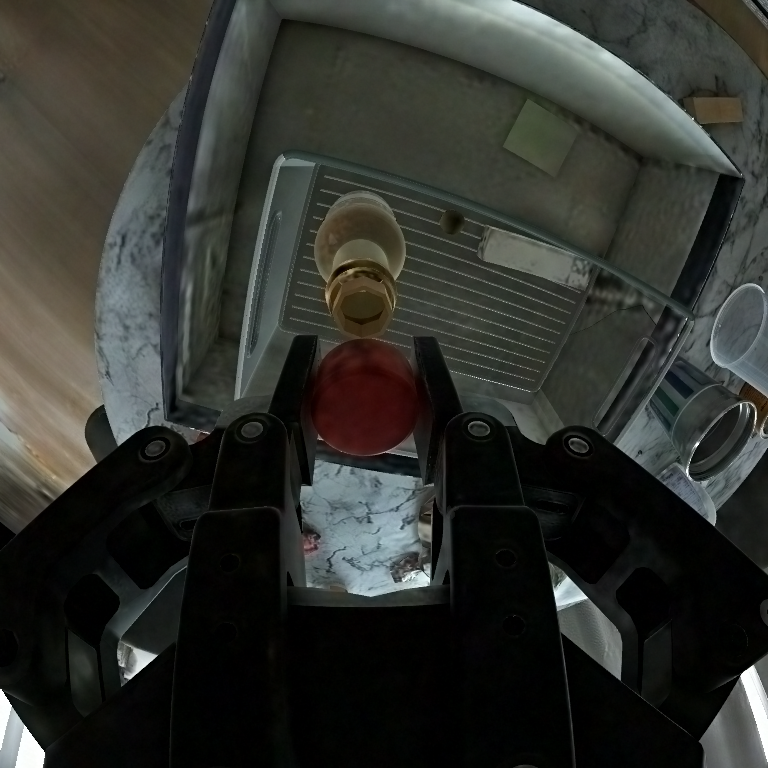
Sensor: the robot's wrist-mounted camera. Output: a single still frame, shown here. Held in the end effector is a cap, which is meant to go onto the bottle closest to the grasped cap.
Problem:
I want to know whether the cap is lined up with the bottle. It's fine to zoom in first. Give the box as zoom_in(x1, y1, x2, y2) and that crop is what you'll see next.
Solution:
zoom_in(240, 240, 480, 480)
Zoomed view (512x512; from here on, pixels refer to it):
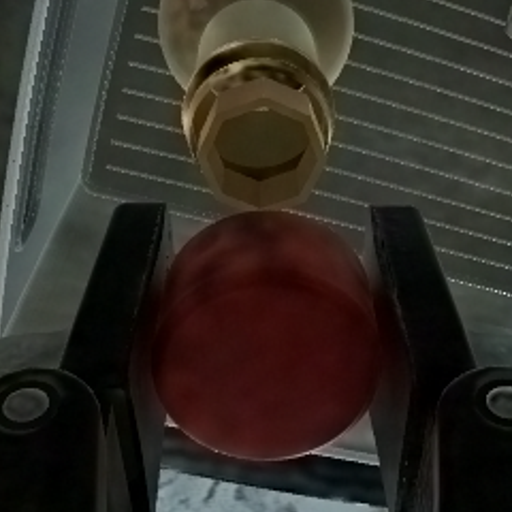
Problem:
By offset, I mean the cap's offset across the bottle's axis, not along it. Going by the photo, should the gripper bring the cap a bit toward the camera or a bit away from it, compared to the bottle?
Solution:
A bit toward the camera, 3.7 mm.
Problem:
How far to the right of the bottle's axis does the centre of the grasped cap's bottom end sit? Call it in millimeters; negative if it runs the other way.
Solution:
0.2
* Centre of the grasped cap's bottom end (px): (266, 304)
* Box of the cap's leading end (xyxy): [162, 209, 370, 388]
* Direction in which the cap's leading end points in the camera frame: [-0.06, -0.54, 0.84]
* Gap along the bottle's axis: 34.8 mm
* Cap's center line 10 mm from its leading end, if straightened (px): (268, 356)
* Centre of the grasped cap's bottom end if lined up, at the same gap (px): (264, 277)
